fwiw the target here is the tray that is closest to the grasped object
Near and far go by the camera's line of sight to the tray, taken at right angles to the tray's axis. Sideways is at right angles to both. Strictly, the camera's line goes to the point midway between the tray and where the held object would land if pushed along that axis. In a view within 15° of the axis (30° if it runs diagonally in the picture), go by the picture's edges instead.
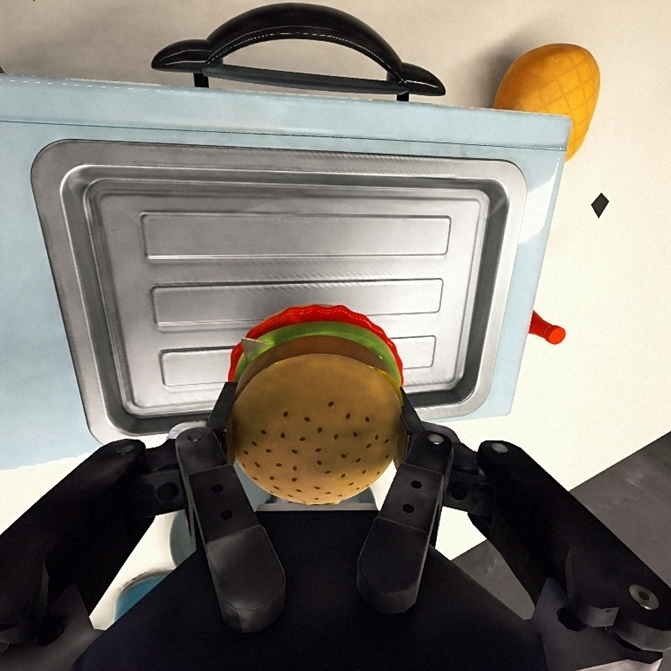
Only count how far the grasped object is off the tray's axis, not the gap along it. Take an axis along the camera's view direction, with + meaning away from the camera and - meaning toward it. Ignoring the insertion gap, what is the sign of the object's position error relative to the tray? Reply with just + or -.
+
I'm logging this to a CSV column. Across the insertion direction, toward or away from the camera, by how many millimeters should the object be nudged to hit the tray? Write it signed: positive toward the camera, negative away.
17.8
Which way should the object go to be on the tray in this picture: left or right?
right
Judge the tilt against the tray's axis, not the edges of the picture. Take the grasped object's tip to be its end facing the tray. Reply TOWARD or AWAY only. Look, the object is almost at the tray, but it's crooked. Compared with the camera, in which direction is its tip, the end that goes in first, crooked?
TOWARD
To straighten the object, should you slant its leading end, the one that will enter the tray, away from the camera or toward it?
away
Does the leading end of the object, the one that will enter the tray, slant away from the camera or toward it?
toward
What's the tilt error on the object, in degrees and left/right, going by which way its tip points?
12° right
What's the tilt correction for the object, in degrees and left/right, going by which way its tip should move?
12° left
